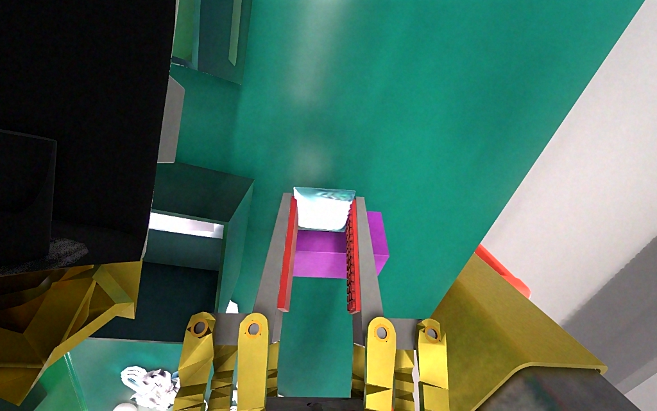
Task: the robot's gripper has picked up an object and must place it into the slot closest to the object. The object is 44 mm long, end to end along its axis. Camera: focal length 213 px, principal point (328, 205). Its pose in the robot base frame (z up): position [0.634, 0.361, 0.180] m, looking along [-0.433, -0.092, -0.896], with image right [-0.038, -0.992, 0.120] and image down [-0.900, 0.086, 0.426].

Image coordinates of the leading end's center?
(321, 230)
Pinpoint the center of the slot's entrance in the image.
(321, 227)
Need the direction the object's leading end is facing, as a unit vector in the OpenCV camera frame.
[-0.07, 0.58, 0.81]
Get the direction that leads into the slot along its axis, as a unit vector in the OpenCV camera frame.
[-0.07, 0.66, 0.75]
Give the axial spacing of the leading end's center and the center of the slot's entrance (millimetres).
1.6
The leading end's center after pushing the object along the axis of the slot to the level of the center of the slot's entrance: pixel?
(321, 231)
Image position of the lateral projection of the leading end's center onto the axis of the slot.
(321, 225)
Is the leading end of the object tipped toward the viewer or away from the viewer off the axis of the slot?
away
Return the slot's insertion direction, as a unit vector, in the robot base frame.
[-0.92, 0.06, -0.40]
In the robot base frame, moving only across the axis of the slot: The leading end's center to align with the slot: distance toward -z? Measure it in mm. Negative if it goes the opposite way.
3.6
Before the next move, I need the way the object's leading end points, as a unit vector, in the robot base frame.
[-0.87, 0.04, -0.49]
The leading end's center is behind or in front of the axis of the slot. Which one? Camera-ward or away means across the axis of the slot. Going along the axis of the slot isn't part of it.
in front
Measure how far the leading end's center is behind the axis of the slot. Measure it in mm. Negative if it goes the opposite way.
-4.0
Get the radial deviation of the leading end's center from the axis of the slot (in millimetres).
4.0
